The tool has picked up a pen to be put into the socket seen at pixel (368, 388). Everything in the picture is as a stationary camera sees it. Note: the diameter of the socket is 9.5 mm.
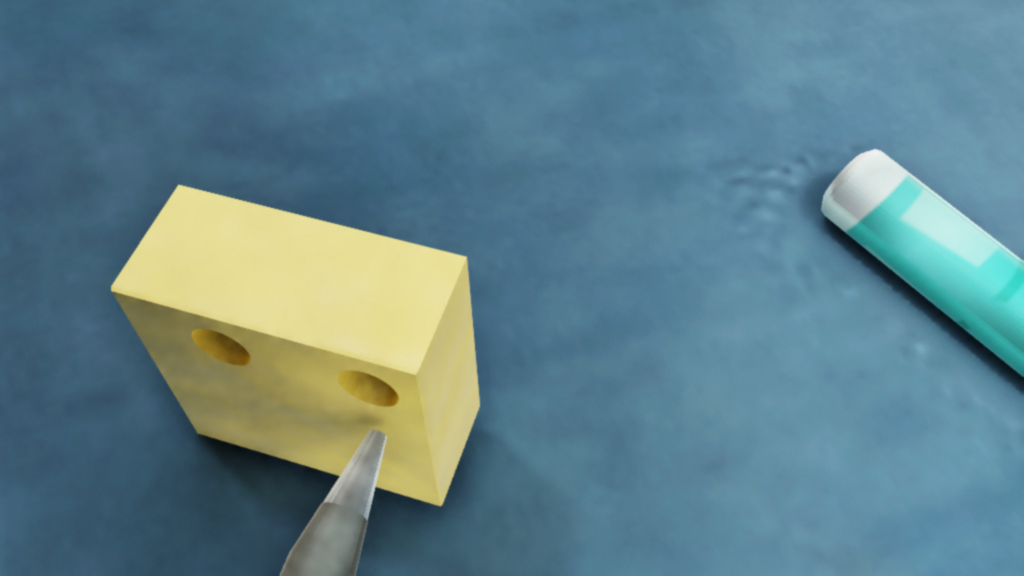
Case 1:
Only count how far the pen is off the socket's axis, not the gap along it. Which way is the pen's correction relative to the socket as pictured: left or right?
Left
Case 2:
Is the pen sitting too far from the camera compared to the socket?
Yes
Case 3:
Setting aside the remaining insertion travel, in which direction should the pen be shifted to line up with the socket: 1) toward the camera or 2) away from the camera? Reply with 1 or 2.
1
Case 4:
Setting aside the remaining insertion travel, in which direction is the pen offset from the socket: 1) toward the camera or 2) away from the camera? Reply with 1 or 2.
2
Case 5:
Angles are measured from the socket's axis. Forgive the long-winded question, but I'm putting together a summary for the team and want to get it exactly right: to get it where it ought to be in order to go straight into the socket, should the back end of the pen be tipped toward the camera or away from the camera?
Toward
